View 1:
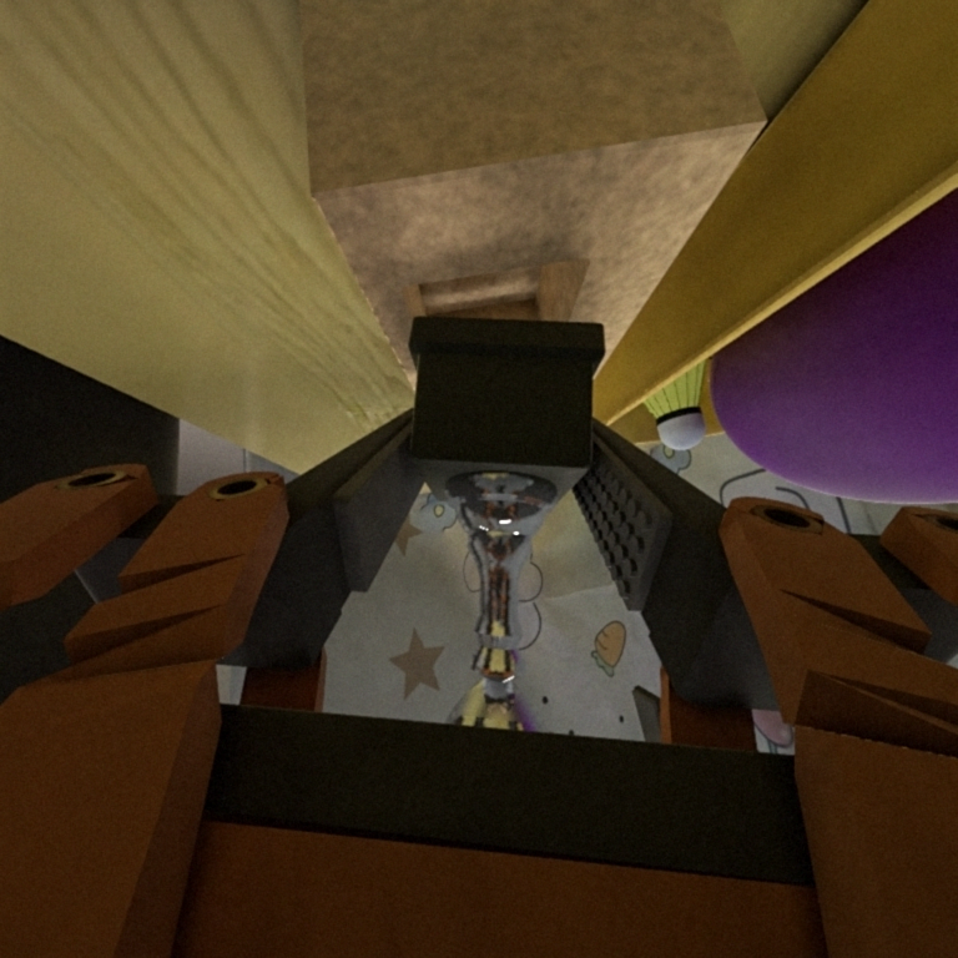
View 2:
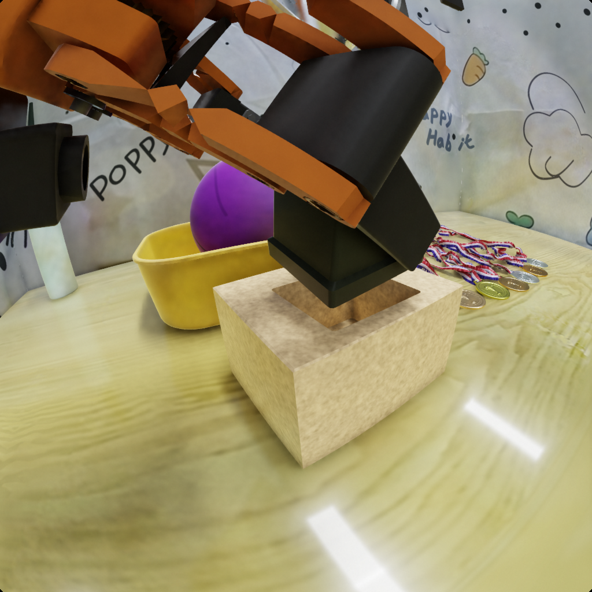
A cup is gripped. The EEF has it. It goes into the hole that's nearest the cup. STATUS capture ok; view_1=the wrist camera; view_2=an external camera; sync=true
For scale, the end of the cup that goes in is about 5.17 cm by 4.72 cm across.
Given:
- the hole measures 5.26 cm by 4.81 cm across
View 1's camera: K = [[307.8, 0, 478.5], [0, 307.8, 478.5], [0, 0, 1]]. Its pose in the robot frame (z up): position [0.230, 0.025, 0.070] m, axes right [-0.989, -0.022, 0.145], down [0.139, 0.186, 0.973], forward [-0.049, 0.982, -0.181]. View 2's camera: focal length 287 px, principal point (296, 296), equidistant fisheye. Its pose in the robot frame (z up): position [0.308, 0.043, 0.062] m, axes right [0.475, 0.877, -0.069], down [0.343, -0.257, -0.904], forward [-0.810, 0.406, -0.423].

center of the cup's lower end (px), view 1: (501, 383)
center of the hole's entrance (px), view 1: (494, 339)
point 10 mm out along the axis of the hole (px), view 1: (498, 366)
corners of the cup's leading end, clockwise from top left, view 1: (410, 315), (606, 322), (557, 425), (440, 419)
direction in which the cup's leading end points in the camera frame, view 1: [0.07, -0.95, 0.31]
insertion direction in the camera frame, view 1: [-0.15, -0.97, 0.18]
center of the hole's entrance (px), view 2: (345, 290)
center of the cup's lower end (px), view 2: (345, 256)
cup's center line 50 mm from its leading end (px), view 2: (345, 139)
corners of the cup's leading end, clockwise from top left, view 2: (267, 253), (354, 222), (424, 261), (331, 309)
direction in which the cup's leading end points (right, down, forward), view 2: [0.07, 0.77, 0.63]
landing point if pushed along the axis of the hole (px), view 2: (345, 290)
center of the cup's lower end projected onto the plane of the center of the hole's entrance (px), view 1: (494, 338)
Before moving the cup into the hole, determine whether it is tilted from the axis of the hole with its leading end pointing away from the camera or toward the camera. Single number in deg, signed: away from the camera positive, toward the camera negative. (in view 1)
9
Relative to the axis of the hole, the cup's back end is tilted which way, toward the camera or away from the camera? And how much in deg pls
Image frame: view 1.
toward, 9 deg
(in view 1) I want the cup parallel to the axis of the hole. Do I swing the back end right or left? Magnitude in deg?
right, 11 deg
